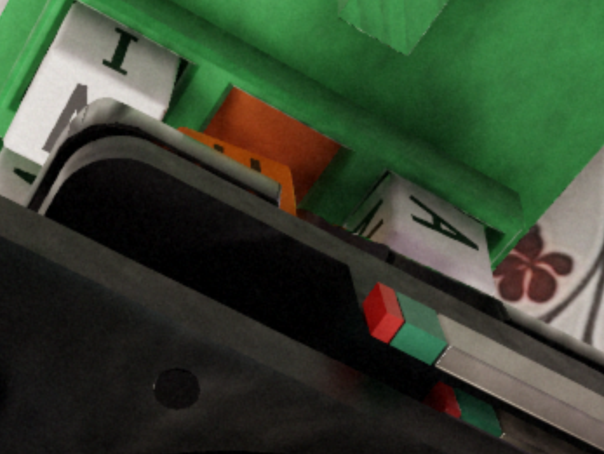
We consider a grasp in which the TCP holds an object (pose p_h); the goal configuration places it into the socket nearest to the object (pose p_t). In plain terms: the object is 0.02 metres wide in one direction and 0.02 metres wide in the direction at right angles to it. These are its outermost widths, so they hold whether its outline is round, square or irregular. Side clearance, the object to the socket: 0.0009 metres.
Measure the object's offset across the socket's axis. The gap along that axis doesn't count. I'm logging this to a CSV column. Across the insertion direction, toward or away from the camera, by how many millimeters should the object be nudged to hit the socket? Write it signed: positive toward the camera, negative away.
1.3
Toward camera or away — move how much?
1.3 mm toward the camera.
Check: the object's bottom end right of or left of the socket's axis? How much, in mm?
left, 6.7 mm
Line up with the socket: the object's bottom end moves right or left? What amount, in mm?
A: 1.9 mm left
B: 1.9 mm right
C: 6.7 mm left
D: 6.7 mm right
D
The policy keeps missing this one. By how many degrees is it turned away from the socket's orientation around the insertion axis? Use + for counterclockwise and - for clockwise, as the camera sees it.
7°
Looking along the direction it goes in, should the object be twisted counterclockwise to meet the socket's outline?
No.
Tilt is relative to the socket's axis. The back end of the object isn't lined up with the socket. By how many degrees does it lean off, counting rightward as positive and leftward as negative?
+5°
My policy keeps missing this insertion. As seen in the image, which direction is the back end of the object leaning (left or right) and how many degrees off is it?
Right, 5 degrees
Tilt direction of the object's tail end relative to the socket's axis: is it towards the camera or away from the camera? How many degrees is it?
towards, 6 degrees
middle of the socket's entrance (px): [256, 171]
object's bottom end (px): [211, 195]
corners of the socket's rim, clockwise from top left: [230, 84], [354, 152], [280, 251], [162, 189]
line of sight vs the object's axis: 26 degrees
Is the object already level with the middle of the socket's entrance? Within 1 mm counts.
no
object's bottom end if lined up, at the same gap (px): [253, 195]
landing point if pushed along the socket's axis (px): [215, 172]
